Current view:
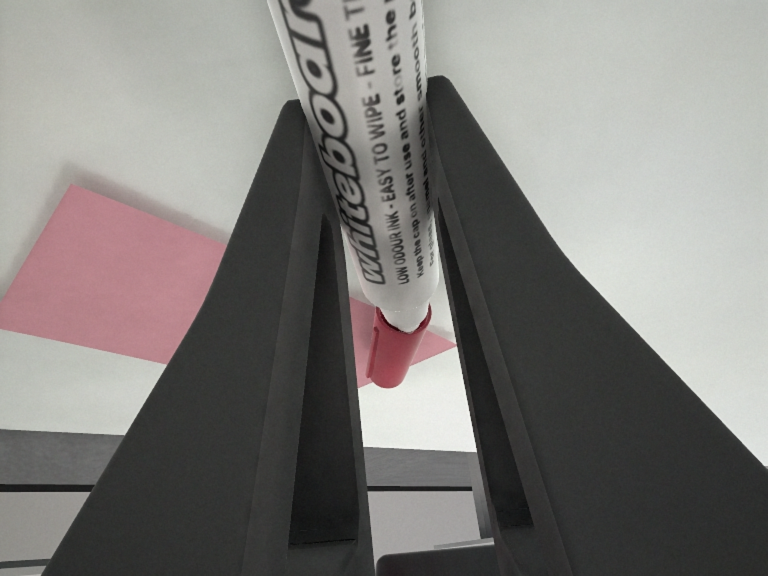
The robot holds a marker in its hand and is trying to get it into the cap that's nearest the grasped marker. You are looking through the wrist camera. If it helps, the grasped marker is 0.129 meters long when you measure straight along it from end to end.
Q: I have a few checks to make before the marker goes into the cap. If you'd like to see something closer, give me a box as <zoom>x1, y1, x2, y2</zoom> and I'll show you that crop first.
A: <zoom>330, 220, 510, 400</zoom>
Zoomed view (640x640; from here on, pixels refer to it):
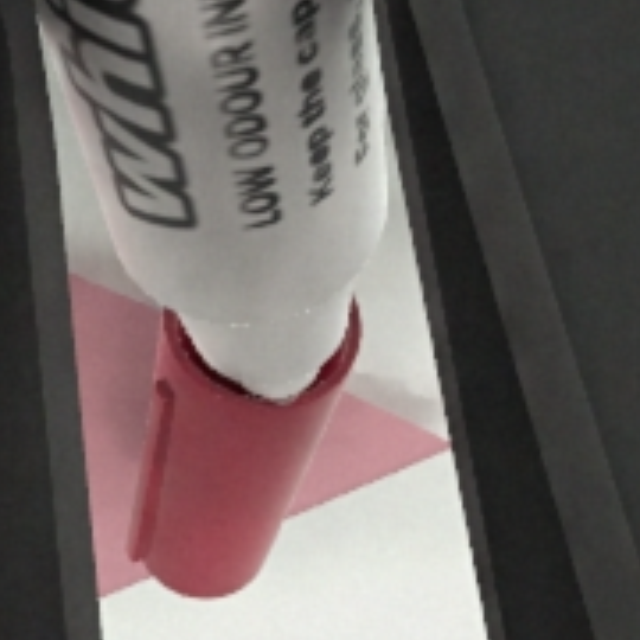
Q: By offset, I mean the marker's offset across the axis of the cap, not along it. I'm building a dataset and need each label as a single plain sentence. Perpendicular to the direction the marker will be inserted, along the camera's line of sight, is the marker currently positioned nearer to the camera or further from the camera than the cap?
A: It is positioned nearer to the camera.
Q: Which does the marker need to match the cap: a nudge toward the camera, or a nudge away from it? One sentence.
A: It needs a nudge away from the camera.
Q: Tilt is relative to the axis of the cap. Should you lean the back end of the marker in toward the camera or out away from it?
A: away
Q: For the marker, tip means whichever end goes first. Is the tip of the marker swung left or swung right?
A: It's swung right.
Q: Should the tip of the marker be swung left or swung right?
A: It should be swung left.
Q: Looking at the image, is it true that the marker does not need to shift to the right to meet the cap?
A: Yes
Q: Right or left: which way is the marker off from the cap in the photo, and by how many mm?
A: Right, 3.3 mm
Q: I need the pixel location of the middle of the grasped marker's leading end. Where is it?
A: (284, 399)
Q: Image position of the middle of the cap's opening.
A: (263, 317)
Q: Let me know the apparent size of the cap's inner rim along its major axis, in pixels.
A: 178 px
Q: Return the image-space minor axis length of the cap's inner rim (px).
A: 151 px
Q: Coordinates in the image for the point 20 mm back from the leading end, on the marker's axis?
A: (257, 253)
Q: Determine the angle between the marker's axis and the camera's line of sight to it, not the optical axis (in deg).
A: 27°
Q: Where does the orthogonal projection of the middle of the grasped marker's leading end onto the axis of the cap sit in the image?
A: (271, 287)
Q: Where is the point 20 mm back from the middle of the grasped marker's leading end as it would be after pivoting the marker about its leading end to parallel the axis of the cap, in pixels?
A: (334, 252)
